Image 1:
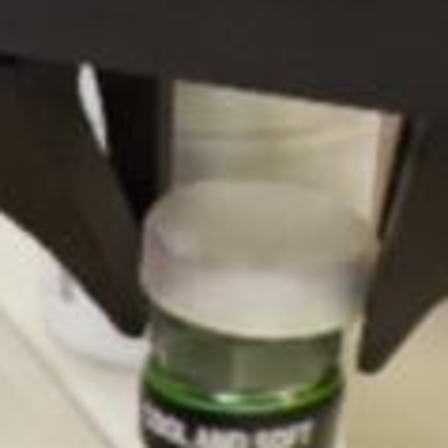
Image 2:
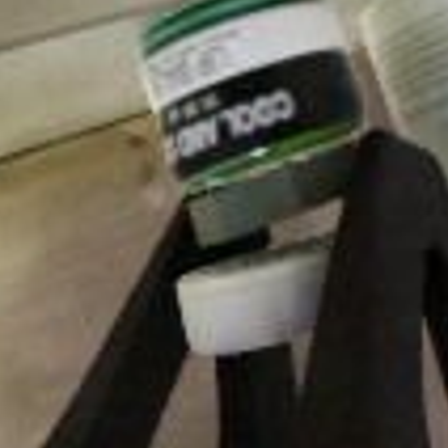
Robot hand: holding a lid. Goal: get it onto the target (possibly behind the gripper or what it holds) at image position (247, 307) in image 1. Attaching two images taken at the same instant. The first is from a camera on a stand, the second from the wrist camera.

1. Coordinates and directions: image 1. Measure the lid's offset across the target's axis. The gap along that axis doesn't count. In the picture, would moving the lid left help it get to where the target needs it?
Yes
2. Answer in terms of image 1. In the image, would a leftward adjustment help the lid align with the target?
Yes
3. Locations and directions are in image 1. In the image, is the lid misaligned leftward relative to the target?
No
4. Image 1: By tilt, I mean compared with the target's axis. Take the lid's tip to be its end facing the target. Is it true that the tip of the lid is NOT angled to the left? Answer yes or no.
no
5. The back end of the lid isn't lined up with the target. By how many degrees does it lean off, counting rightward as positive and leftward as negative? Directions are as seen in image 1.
+2.9°
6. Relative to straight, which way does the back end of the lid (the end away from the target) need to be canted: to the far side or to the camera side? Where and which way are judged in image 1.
Far side
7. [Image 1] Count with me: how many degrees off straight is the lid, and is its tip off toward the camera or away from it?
4.6 degrees, away from the camera.
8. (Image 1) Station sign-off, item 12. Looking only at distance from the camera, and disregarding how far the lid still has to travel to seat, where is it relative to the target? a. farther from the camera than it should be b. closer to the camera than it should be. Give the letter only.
b
